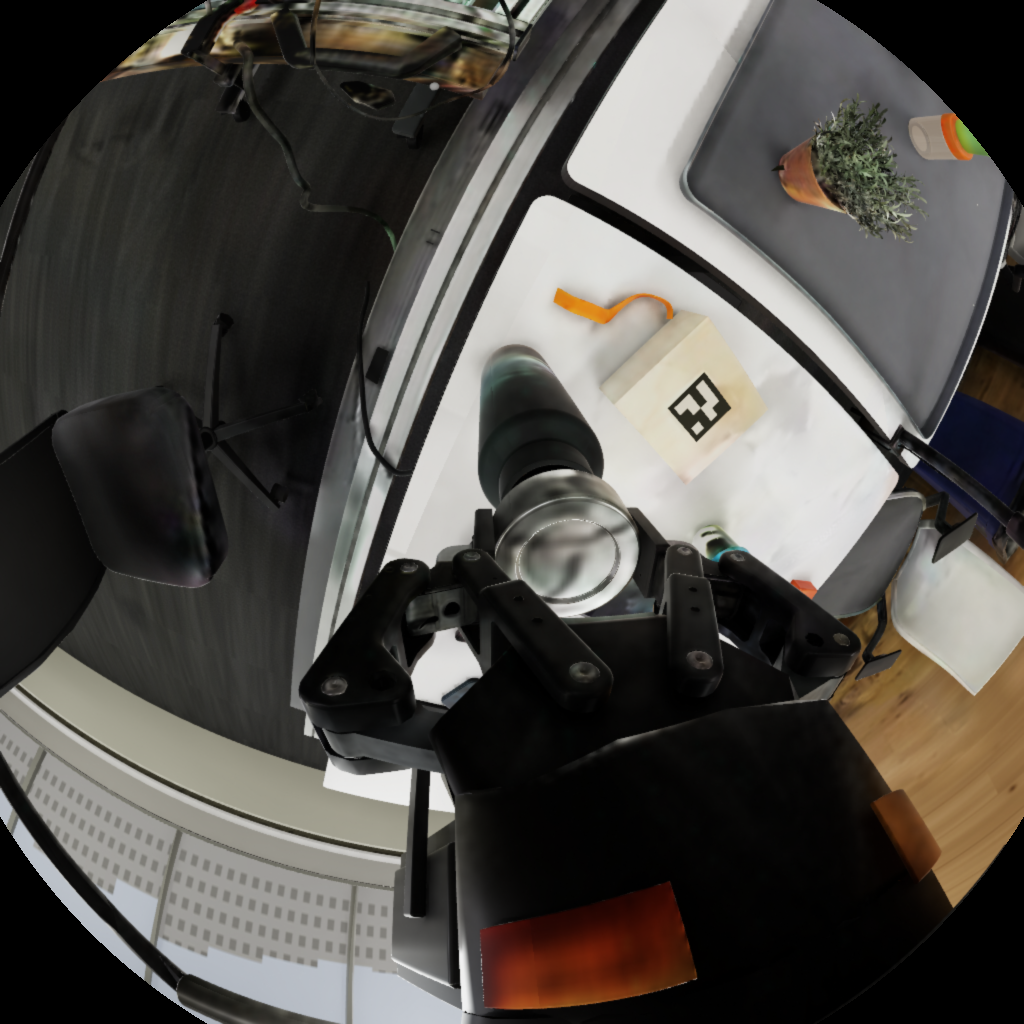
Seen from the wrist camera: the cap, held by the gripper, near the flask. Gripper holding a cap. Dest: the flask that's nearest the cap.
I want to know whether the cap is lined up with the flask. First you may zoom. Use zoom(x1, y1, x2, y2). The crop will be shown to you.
zoom(420, 350, 690, 620)
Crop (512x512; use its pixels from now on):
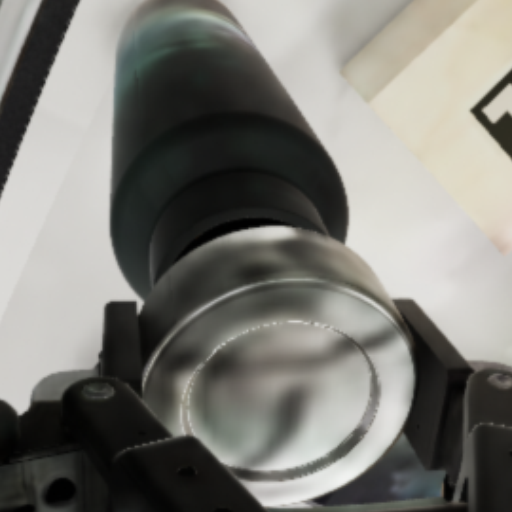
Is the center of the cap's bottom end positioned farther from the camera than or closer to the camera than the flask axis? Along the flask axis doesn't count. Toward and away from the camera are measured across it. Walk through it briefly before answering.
Leading end at (264, 345), flask at (250, 295)
Gap along the axis ≈ 28.7 mm
Pushed straight on, it lands at (246, 278)
Its miss has a component of 17.8 px closer to the camera
Scale that way ≈ 3.44 px/mm
Offset = 17.8 / 3.44 = 5.2 mm
=> Closer
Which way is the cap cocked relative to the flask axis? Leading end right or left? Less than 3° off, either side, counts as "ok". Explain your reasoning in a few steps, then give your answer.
Leading end at (264, 345)
20 mm back along its center line: (281, 401)
If it were straight, that would be at (279, 404)
The difference has a component of 1.7 px right
At about 5.15 px/mm, that's 1.7 / 5.15 = 0.3 mm
Its back end leans asin(0.3 / 20) = 1° that way, so its leading end points left
=> ok
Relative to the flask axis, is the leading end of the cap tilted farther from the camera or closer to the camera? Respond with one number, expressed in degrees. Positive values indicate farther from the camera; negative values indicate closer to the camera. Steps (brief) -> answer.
If it were straight, the cap would be seen about 36° from end-on
It's seen about 35° from end-on
Its back end leans 36 - 35 = 1° closer to the camera, so its leading end points farther from the camera
=> 1
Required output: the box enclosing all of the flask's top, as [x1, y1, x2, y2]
[152, 207, 345, 373]
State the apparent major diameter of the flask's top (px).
194 px
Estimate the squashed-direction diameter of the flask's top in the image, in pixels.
164 px
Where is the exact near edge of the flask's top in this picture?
(226, 209)
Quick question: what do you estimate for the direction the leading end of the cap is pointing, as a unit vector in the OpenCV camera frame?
[-0.07, -0.51, 0.86]
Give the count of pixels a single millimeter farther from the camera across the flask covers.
3.4
